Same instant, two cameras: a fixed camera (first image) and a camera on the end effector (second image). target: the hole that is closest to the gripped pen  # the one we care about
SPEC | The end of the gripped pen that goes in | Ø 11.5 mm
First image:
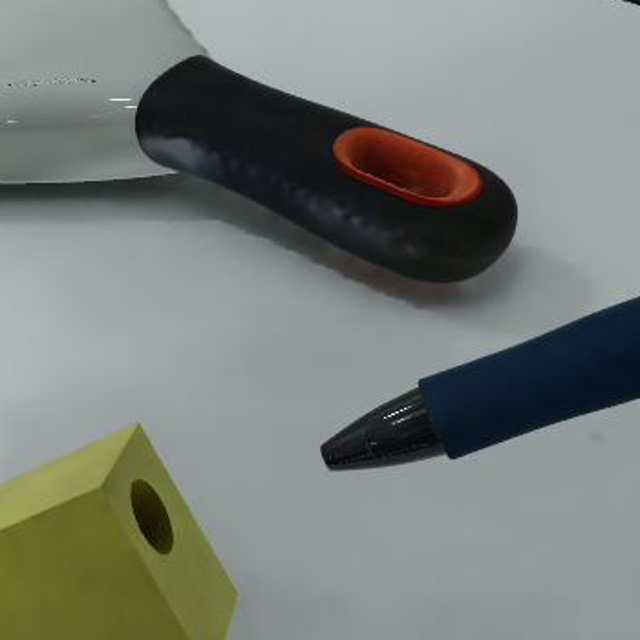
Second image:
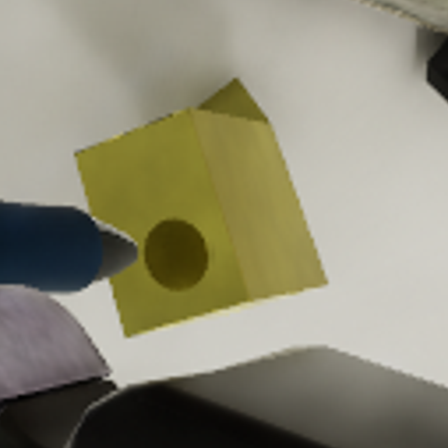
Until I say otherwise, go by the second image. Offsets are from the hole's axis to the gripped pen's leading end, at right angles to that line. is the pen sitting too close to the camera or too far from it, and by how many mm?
too close to the camera, 6 mm
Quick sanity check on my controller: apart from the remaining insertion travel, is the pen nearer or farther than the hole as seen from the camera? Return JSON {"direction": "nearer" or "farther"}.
{"direction": "nearer"}
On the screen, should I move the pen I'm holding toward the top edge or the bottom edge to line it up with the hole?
bottom
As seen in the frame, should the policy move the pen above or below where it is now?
Below
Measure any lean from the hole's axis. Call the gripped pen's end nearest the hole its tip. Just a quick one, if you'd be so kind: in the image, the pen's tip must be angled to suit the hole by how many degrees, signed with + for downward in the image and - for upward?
-3.4°
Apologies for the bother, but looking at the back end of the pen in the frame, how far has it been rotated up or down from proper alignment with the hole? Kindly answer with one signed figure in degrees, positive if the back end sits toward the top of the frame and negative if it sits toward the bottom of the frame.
+3.4°
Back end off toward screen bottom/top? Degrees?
Toward screen top, 3.4°
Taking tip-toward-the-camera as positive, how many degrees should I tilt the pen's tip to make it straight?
-4.2 degrees
